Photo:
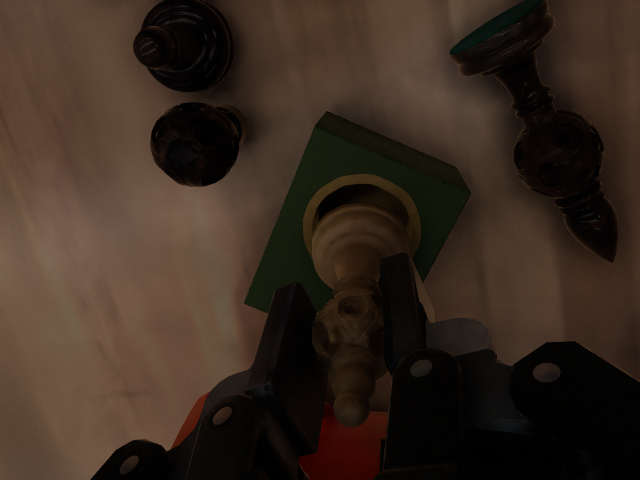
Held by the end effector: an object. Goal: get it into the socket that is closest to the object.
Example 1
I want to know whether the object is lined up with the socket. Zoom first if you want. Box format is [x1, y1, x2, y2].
[140, 70, 520, 450]
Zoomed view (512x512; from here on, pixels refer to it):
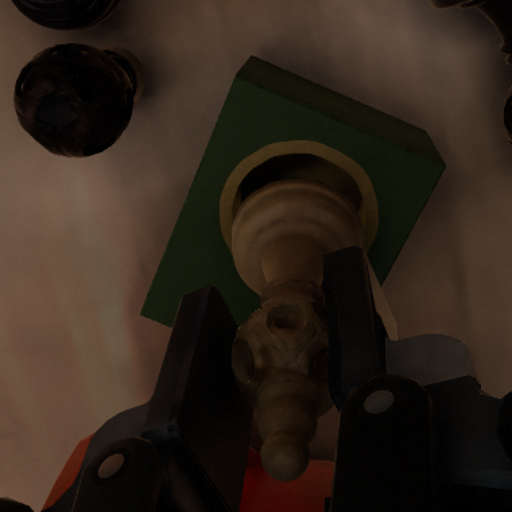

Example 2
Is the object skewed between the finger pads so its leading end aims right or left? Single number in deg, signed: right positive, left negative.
0

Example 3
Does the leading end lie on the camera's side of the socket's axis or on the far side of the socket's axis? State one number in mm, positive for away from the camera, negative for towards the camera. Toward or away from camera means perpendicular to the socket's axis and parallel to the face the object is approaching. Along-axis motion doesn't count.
2.9

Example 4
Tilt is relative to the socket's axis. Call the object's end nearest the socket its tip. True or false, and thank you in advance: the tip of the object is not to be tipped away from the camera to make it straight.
False

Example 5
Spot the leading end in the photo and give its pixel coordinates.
x=297, y=234

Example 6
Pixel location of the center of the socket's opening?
x=297, y=216

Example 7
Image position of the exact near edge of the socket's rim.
x=305, y=152

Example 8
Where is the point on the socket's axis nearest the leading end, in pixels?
x=297, y=221

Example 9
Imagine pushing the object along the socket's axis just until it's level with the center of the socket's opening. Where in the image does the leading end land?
x=297, y=229
